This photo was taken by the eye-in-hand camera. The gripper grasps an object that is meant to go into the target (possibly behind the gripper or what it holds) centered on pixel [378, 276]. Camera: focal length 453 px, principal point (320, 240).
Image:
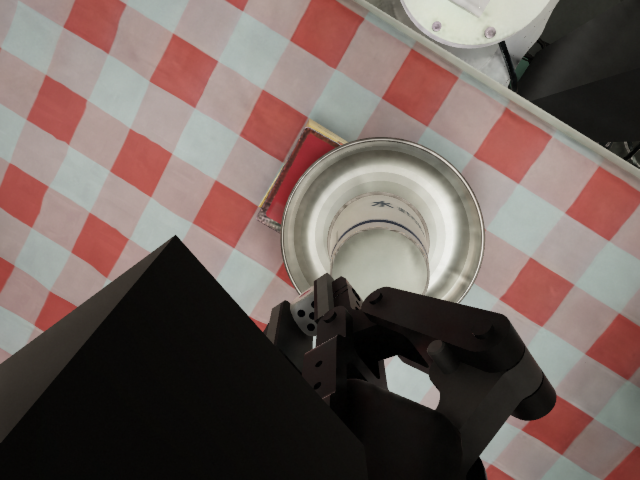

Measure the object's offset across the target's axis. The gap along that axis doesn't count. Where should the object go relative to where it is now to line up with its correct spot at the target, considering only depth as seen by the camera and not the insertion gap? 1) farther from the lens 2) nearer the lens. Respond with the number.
2
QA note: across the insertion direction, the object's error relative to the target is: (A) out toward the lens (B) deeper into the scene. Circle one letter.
B
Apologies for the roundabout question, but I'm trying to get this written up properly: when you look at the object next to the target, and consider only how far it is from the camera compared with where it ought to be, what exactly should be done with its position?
Move it closer to the camera
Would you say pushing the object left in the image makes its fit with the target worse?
Yes
